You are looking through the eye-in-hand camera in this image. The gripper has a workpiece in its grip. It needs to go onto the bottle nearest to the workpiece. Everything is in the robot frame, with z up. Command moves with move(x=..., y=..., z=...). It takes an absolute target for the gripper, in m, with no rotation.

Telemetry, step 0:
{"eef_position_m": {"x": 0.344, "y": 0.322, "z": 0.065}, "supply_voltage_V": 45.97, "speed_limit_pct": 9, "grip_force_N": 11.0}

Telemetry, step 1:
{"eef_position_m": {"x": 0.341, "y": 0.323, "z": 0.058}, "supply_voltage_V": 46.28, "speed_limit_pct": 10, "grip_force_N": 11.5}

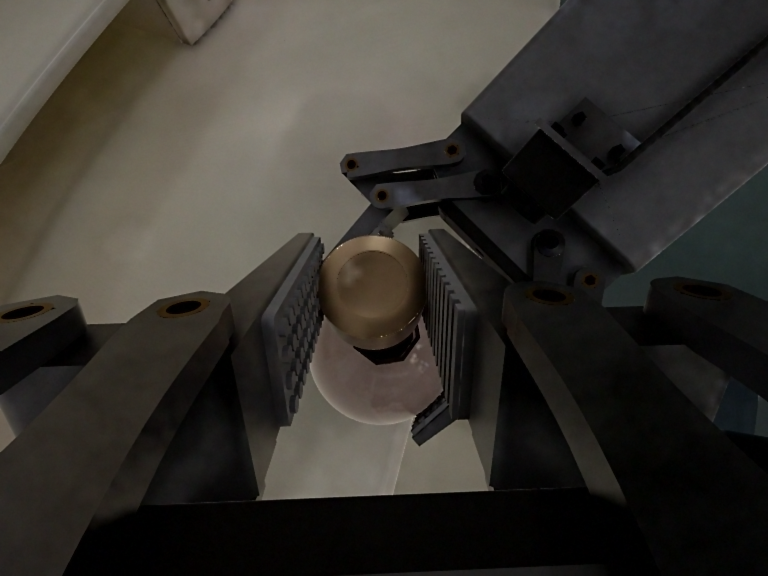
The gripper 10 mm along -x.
move(x=0.331, y=0.323, z=0.058)

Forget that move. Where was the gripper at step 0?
{"x": 0.344, "y": 0.322, "z": 0.065}

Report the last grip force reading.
11.5 N
